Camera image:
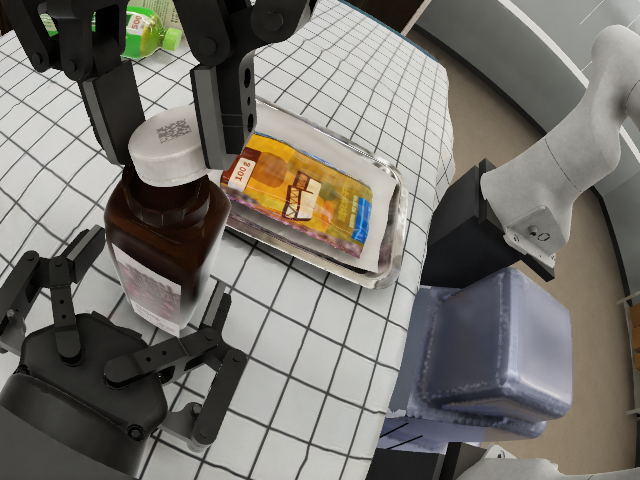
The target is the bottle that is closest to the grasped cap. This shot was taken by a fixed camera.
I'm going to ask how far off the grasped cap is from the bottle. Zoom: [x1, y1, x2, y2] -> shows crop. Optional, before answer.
[110, 80, 280, 250]
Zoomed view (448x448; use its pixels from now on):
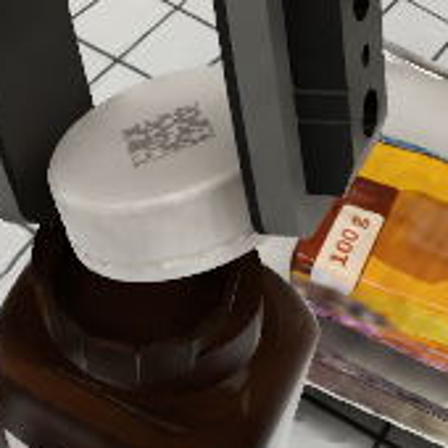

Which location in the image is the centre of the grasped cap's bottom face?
[189, 196]

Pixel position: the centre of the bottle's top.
[139, 265]

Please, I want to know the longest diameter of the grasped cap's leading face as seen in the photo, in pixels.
253 px

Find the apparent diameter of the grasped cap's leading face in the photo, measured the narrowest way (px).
136 px

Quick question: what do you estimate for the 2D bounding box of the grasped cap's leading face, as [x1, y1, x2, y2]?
[71, 126, 312, 282]

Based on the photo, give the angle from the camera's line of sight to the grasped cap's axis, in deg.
57.3°

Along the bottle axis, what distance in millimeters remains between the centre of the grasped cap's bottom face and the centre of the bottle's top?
12.0 mm

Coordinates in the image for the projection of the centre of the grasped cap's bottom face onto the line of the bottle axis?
[141, 217]

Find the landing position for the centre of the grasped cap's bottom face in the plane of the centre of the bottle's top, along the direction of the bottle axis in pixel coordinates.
[183, 244]

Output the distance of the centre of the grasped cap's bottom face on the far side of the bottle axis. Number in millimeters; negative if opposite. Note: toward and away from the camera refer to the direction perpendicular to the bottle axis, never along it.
4.7

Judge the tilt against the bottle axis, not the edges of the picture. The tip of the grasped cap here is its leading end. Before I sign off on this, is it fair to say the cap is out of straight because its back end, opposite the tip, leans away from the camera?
Yes

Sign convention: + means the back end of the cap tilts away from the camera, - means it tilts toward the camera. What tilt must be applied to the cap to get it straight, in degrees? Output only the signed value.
-14.6

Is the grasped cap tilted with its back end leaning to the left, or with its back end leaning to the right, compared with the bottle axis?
Left
